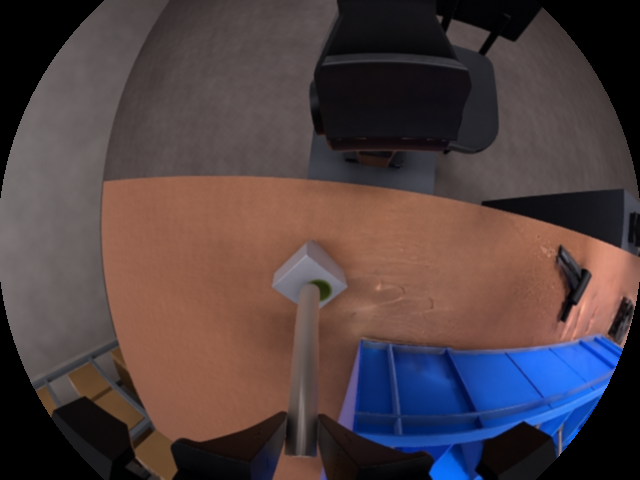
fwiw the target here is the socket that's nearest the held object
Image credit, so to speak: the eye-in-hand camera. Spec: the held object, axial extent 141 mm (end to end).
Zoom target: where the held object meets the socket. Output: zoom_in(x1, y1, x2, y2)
zoom_in(250, 250, 380, 380)
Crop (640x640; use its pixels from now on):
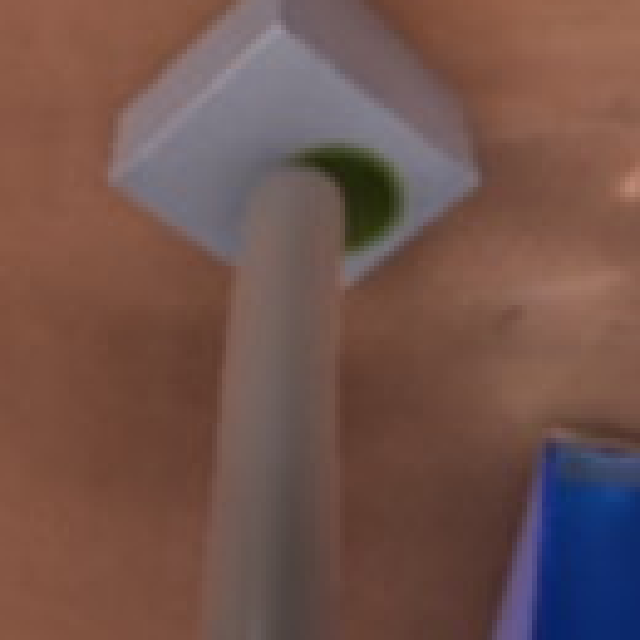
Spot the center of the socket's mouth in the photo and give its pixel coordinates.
x=335, y=202
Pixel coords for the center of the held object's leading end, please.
x=295, y=195
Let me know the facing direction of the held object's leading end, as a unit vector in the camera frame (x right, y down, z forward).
[0.01, -0.54, 0.84]
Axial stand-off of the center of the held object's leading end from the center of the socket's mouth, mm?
8 mm
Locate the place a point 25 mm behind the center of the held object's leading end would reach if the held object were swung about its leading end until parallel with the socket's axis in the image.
x=300, y=287
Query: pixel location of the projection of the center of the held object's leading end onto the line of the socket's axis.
x=337, y=226
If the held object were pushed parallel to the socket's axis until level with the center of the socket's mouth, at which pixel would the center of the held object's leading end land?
x=294, y=171
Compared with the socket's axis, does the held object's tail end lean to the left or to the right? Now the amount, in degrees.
5° left
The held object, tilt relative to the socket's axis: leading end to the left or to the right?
Right
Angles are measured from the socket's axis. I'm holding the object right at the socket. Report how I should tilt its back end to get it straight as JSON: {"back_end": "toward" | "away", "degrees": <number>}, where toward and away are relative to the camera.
{"back_end": "toward", "degrees": 6}
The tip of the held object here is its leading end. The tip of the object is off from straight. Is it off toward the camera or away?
toward
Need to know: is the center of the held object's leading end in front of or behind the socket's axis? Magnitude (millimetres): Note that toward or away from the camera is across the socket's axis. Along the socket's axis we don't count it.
8 mm in front
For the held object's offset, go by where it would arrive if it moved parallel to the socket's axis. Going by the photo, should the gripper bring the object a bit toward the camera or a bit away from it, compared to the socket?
A bit away from the camera, 8 mm.
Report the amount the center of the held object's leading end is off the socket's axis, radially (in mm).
11
